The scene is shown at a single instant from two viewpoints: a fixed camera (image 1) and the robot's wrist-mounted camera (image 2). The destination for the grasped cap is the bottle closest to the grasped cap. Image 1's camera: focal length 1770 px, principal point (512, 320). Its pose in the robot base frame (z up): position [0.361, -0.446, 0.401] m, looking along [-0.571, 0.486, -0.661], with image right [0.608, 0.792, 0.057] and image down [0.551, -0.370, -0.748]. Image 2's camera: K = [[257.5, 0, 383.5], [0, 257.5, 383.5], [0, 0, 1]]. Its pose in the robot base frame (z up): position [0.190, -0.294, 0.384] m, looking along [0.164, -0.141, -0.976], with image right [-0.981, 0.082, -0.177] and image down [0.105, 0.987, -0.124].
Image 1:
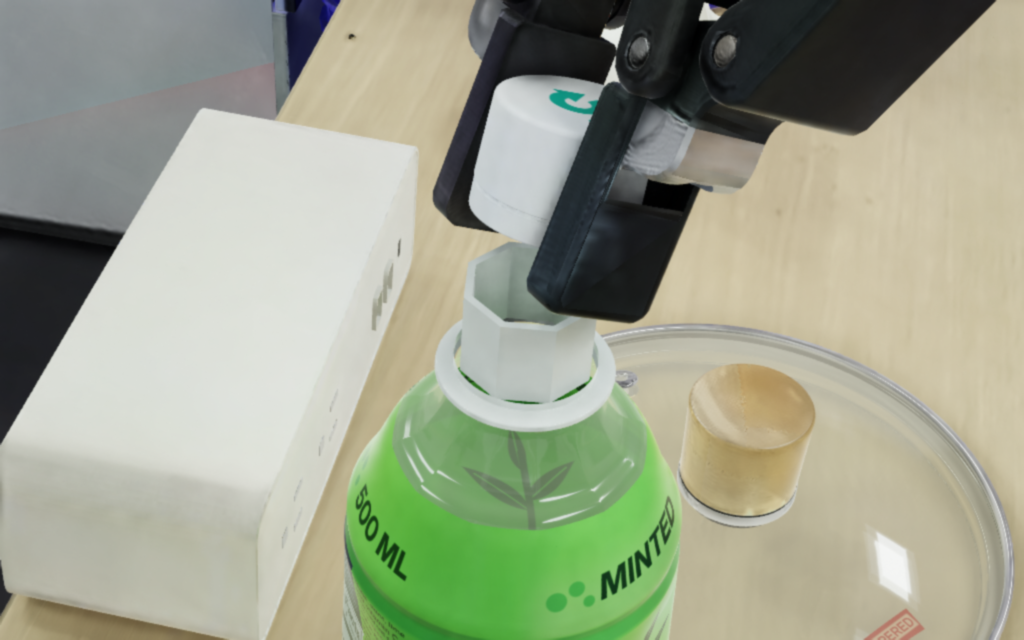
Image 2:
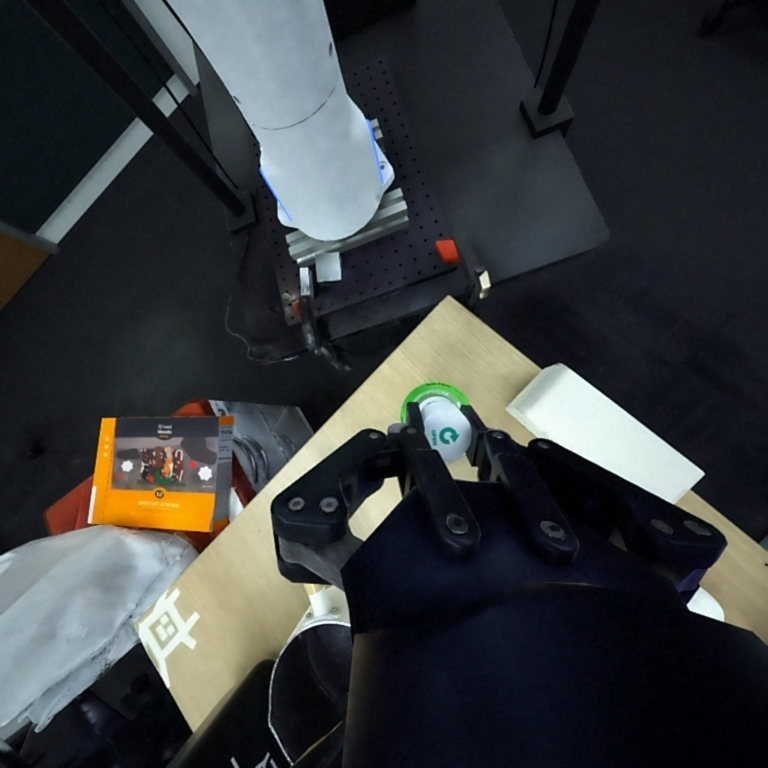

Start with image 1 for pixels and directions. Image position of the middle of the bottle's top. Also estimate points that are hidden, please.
(532, 284)
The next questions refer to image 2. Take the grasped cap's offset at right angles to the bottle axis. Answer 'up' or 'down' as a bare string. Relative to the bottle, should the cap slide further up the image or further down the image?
up
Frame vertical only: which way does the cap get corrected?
Toward the top
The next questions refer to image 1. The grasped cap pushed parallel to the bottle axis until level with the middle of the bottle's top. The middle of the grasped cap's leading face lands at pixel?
(549, 277)
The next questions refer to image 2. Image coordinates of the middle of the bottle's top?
(438, 418)
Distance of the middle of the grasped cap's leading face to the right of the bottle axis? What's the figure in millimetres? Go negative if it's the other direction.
0.2
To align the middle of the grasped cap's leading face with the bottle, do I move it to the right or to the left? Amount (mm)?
0.2 mm left
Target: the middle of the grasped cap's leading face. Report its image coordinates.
(439, 424)
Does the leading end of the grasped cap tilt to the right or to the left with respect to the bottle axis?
Left
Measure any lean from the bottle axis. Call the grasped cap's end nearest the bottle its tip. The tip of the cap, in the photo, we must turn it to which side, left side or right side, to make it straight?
right
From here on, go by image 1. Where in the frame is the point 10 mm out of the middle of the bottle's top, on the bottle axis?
(536, 239)
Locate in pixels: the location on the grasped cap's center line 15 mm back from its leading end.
(574, 136)
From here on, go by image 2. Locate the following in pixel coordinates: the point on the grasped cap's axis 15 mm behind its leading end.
(444, 432)
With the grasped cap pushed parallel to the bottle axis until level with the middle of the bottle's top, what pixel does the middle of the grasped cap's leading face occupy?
(438, 423)
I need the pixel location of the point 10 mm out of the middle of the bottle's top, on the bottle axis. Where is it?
(438, 418)
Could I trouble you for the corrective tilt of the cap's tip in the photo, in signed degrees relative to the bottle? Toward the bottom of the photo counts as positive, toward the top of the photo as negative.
+16°
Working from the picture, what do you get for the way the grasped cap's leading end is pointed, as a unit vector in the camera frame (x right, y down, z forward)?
[0.03, -0.15, 0.99]
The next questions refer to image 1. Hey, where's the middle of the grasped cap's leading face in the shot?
(554, 219)
